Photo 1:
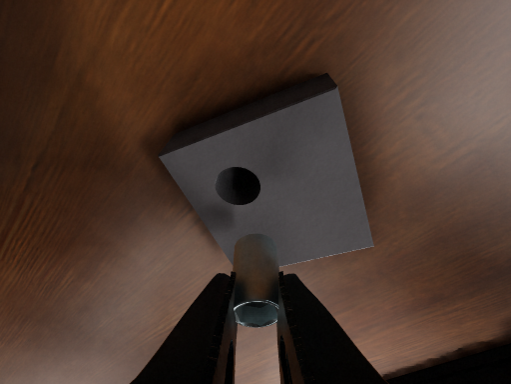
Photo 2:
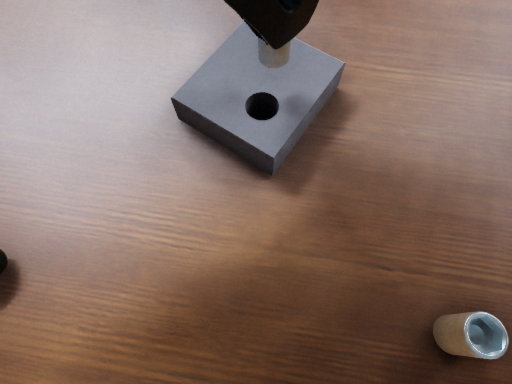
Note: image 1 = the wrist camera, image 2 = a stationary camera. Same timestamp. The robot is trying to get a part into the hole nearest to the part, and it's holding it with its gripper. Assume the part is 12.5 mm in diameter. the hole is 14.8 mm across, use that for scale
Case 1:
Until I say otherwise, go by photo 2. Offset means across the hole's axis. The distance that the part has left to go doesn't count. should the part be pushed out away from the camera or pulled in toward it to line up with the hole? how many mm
pulled in toward the camera, 11.3 mm
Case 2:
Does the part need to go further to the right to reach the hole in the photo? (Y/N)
N
